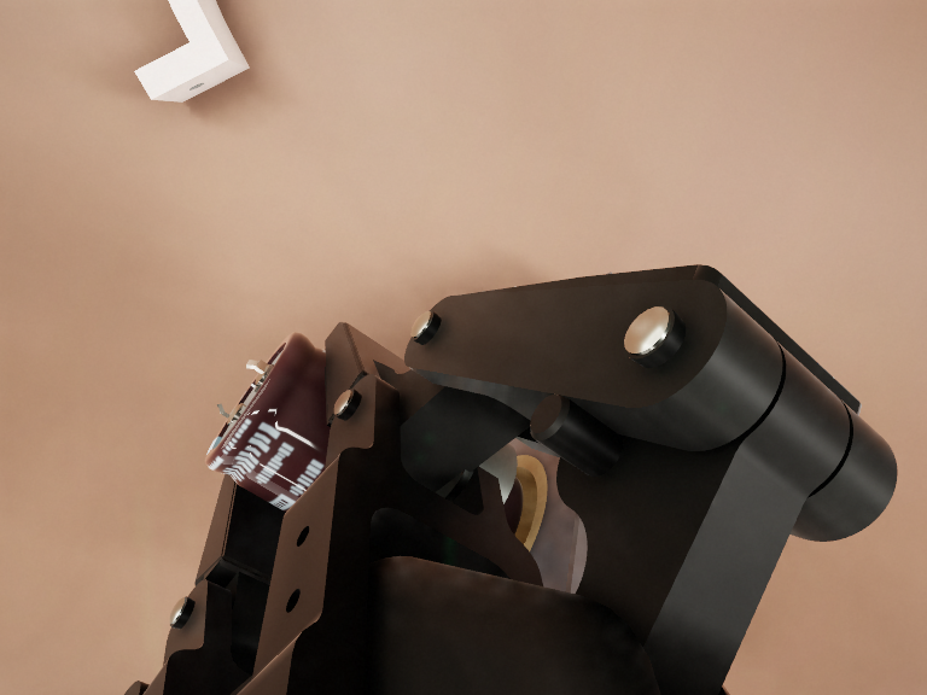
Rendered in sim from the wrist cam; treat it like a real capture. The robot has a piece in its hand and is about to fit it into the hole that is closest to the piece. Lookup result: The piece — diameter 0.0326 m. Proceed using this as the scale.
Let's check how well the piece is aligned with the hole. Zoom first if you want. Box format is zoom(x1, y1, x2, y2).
zoom(130, 155, 670, 695)
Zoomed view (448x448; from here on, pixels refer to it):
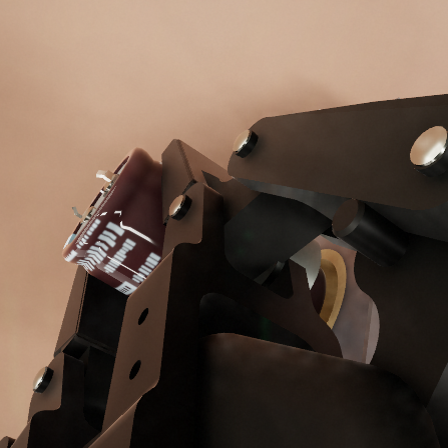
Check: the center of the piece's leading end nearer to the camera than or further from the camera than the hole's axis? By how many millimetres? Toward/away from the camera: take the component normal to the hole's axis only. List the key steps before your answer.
Leading end at (290, 316), hole at (291, 317)
Gap along the axis ≈ 2.3 mm
Pushed straight in, it lands at (296, 320)
Its miss has a component of 5.3 px nearer to the camera
Scale that way ≈ 1.59 px/mm
Offset = 5.3 / 1.59 = 3.3 mm
So: Nearer, 3.3 mm
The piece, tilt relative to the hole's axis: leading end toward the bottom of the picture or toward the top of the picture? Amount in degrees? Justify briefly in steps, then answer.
Leading end at (290, 316)
50 mm back along its center line: (135, 221)
If it were straight, that would be at (137, 218)
The difference has a component of 3.4 px toward the bottom of the picture
At about 4.06 px/mm, that's 3.4 / 4.06 = 0.8 mm
Its tail end leans asin(0.8 / 50) = 1° that way, so its leading end points toward the top of the picture
So: Up, 1°
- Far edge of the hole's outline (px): (269, 303)
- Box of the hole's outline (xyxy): [249, 258, 337, 383]
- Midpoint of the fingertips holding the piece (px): (161, 220)
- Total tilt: 1°
